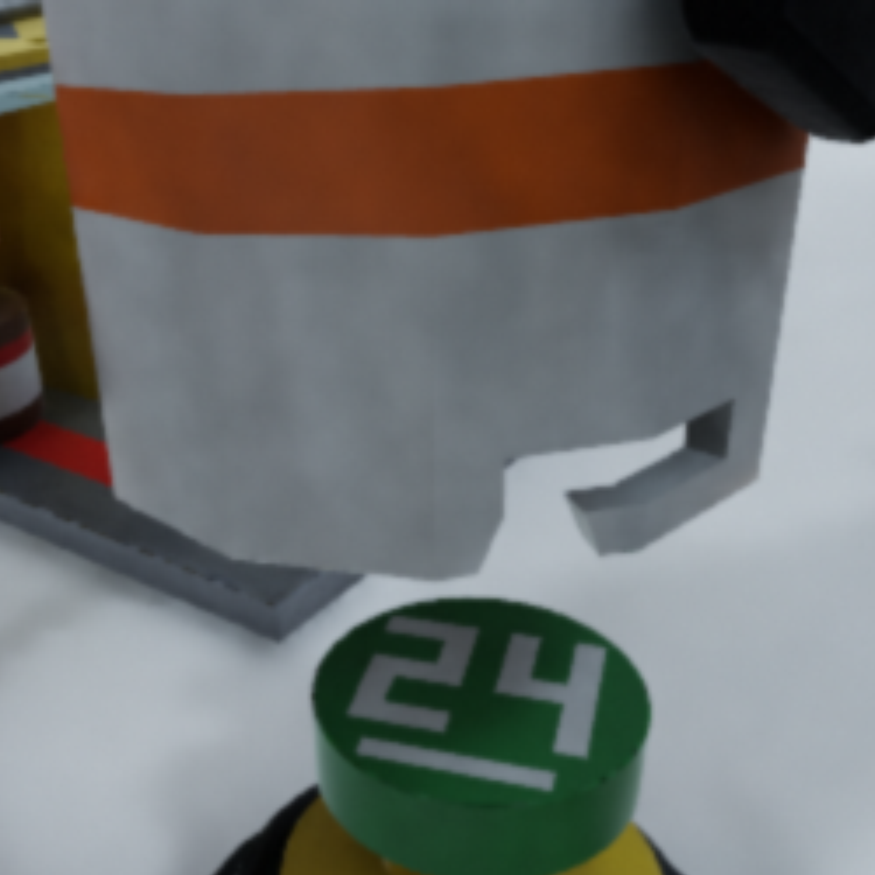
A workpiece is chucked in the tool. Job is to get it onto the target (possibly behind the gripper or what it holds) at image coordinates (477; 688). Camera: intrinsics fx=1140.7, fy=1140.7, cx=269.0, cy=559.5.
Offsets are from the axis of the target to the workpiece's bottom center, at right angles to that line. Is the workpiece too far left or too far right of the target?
left

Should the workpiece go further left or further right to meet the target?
right

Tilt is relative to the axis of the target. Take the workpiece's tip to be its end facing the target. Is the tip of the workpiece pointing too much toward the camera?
Yes

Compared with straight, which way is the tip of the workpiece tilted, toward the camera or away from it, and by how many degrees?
Toward the camera, 3°

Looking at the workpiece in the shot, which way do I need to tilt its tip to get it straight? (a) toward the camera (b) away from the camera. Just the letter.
b

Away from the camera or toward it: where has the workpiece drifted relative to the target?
Away from it

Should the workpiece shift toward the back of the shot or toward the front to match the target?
Toward the front

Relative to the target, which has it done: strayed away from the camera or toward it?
away
